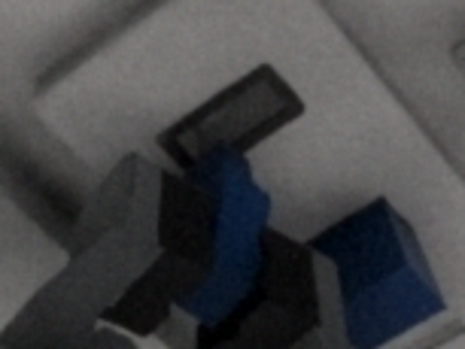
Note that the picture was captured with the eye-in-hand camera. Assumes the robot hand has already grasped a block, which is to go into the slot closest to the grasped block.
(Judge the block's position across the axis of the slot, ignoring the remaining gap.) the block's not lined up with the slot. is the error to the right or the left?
to the left
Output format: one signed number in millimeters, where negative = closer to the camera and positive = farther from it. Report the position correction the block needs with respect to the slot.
-9.4
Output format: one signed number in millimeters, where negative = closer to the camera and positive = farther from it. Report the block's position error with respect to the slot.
9.4
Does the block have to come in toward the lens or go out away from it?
in
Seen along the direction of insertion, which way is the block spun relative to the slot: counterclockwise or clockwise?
It's spun counterclockwise.
